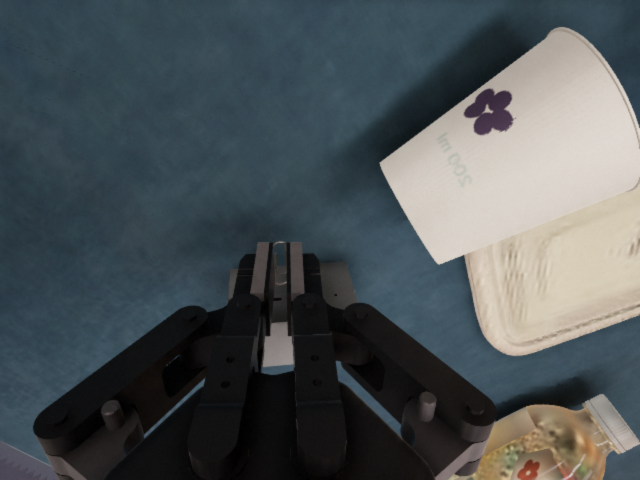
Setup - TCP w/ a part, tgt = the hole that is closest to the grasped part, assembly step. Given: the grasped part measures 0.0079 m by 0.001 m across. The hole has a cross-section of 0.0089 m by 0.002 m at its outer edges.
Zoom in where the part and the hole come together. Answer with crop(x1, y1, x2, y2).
crop(220, 220, 340, 340)
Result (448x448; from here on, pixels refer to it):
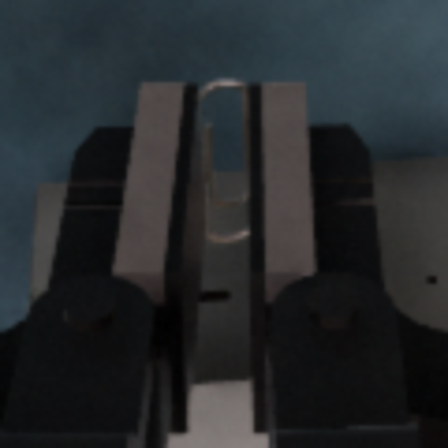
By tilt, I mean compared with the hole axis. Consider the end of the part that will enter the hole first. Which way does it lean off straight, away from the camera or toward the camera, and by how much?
Away from the camera, 10.9°
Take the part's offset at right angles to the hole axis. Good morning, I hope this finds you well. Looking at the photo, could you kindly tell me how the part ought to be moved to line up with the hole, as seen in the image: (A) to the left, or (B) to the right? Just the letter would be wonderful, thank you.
A
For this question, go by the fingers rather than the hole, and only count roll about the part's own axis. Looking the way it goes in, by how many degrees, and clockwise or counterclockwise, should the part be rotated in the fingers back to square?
It should be rotated 15.6° clockwise back to square.
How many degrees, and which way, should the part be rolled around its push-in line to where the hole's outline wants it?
11.2° clockwise.
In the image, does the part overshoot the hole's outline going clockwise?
No.
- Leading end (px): (232, 239)
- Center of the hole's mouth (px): (196, 297)
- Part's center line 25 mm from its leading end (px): (226, 101)
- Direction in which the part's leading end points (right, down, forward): [-0.03, 0.71, 0.71]
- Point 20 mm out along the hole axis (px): (188, 174)
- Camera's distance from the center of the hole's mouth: 22.7 cm
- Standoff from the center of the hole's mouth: 9.7 mm
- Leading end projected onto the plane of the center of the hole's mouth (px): (235, 297)
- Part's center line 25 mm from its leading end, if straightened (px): (224, 75)
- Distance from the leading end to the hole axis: 5.0 mm
